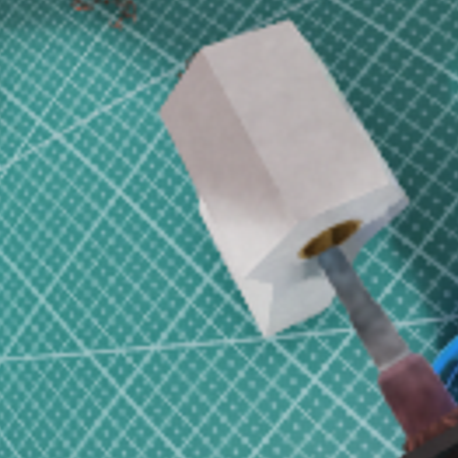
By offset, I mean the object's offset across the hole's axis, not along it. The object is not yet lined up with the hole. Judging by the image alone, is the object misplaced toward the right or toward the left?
Toward the left
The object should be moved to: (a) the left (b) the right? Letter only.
b
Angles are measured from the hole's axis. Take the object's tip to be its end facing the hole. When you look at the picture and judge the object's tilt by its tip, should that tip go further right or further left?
The tip should go further right.
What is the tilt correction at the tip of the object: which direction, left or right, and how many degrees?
Right, 2°
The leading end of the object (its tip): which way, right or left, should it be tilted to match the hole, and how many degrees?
Right, 2°
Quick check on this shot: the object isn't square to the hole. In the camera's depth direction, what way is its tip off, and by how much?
Toward the camera, 7°
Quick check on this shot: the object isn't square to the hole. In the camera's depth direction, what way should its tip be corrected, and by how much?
Away from the camera, 7°
